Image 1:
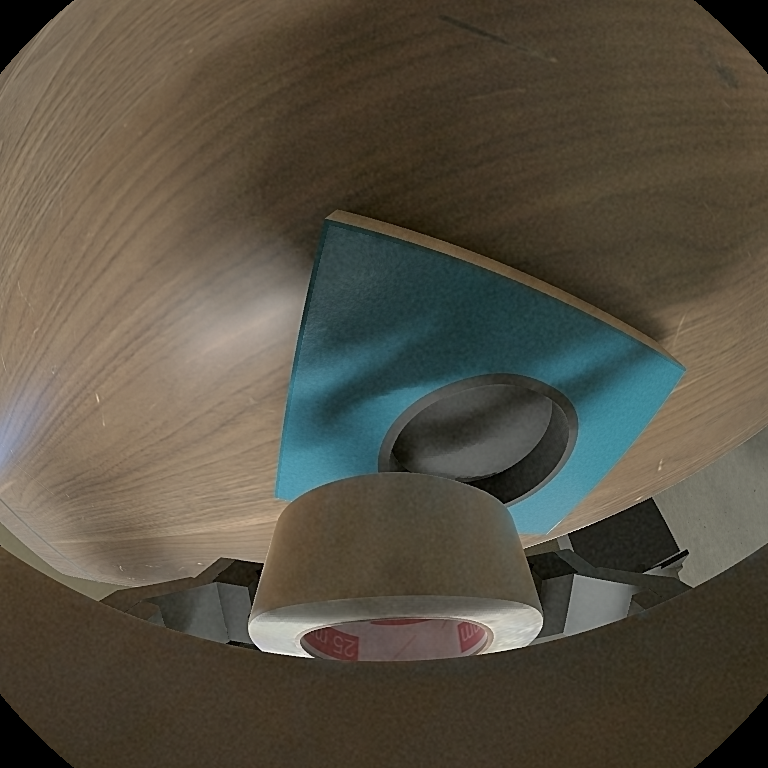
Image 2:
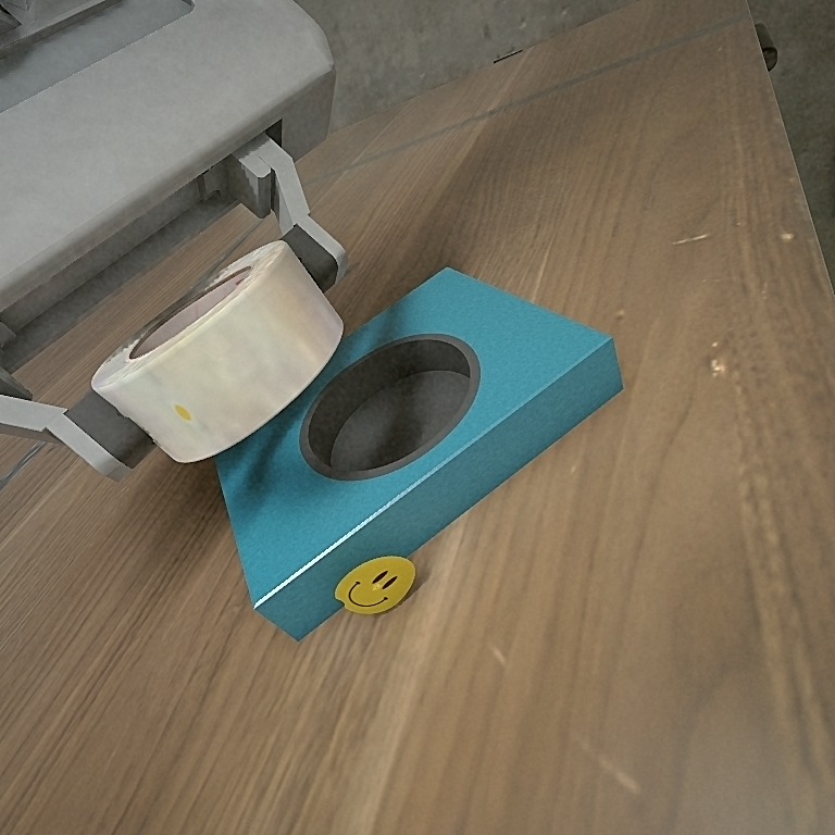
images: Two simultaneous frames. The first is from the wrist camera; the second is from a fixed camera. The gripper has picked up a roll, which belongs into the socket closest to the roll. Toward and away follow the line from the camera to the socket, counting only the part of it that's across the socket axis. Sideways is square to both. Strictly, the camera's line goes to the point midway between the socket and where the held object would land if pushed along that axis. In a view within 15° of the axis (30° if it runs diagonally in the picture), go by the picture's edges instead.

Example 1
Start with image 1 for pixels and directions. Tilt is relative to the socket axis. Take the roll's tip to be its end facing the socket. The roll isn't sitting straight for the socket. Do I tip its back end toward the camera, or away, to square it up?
Away
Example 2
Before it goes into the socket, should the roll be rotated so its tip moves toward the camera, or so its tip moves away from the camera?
It should be rotated so its tip moves toward the camera.
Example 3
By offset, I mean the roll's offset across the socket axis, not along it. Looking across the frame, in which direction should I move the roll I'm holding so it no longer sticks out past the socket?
To the right.
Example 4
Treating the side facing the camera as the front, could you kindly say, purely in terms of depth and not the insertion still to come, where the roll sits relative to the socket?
In front of it
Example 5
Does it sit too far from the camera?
No.
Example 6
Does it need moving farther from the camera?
Yes.
